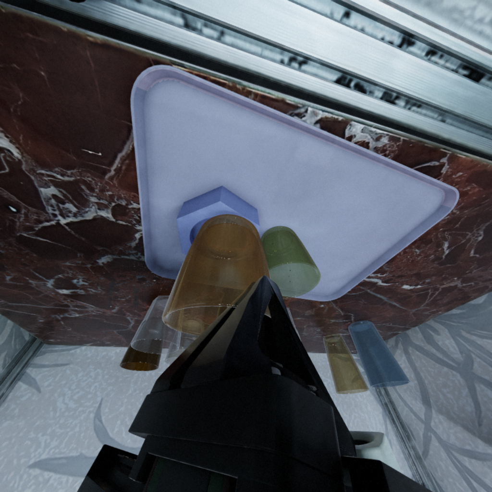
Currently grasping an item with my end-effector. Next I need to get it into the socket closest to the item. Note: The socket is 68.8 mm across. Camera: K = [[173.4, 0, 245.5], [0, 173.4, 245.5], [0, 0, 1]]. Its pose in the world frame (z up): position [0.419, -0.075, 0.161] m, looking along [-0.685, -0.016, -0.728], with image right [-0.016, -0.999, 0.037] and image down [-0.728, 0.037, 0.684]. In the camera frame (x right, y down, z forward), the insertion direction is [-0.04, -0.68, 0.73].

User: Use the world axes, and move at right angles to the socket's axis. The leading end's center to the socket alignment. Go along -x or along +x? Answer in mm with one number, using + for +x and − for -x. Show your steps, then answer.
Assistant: Move right ≈ -12.0 mm, along [-0.17, -0.99, 0.00]
Move to the far side ≈ 23.7 mm, along [-0.99, 0.17, 0.00]
x: -12.0 × -0.17 + 23.7 × -0.99 = -21.4 mm
Answer: -21.4
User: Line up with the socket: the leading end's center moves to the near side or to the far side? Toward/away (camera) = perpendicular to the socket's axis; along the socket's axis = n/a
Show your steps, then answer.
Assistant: Leading end at (229, 234), socket at (218, 240)
Gap along the axis ≈ 15.0 mm
Pushed straight in, it lands at (230, 226)
Its miss has a component of 15.5 px to the near side
Scale that way ≈ 0.66 px/mm
Offset = 15.5 / 0.66 = 23.5 mm
Answer: far side
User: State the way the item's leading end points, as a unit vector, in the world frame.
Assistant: [0.12, -0.05, -0.99]
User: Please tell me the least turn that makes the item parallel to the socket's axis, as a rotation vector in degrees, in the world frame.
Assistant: [3, 7, 0]
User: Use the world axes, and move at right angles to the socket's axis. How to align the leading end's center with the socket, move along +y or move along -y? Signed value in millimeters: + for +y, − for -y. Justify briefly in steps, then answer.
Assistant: Move right ≈ -12.0 mm, along [-0.17, -0.99, 0.00]
Move to the far side ≈ 23.7 mm, along [-0.99, 0.17, 0.00]
y: -12.0 × -0.99 + 23.7 × 0.17 = 15.9 mm
Answer: 15.9
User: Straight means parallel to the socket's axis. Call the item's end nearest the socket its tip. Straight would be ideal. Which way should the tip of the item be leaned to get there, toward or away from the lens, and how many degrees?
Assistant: Away from the lens, 7°
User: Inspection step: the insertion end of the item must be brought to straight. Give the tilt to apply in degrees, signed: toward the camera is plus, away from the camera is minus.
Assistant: -7°
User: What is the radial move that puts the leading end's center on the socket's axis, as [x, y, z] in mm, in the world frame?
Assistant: [-21.3, 15.8, 0.0]
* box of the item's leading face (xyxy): [201, 213, 257, 251]
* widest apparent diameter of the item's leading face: 56 px
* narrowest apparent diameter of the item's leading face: 38 px
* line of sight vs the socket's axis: 42 degrees
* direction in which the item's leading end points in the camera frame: [0.01, -0.77, 0.64]
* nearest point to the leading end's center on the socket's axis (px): (217, 249)
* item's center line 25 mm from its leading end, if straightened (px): (228, 251)
